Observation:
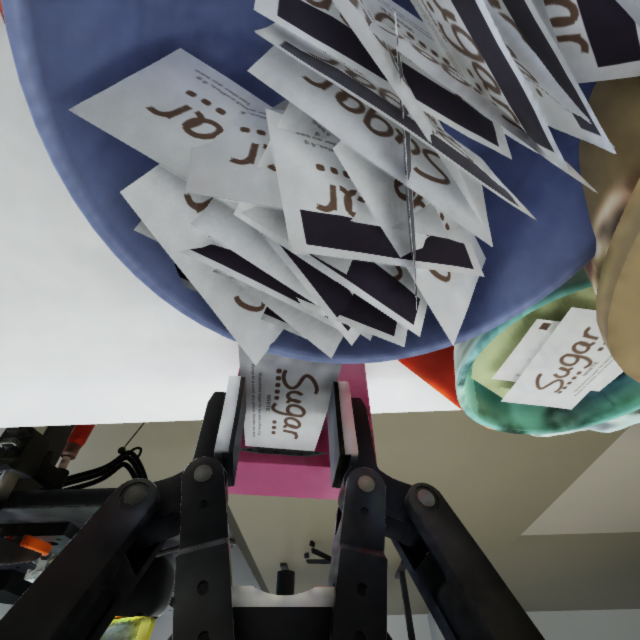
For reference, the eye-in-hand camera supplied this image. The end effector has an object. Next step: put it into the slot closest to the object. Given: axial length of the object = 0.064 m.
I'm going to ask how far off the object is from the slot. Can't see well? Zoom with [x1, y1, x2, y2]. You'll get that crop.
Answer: [170, 320, 340, 490]
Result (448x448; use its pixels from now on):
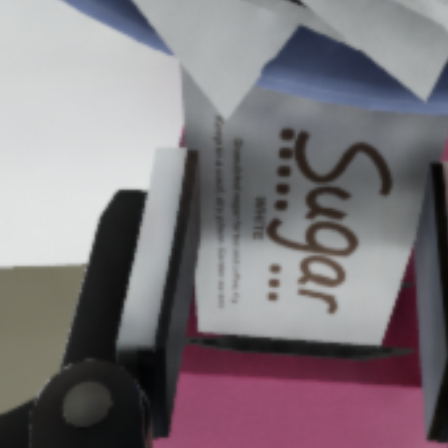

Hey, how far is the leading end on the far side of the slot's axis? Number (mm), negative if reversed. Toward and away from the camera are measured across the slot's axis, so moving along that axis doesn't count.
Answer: 0.3

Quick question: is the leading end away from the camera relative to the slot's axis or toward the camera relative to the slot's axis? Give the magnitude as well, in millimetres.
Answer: Away, 0.3 mm

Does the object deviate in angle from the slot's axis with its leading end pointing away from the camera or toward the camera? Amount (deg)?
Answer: Toward, 8°

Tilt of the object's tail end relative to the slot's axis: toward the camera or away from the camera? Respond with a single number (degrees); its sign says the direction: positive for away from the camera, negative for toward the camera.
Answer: 8
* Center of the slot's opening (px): [292, 347]
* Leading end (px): [290, 338]
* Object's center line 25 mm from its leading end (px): [302, 245]
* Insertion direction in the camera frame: [-0.13, 0.74, 0.66]
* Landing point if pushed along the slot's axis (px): [289, 345]
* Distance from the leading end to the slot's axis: 0.6 mm
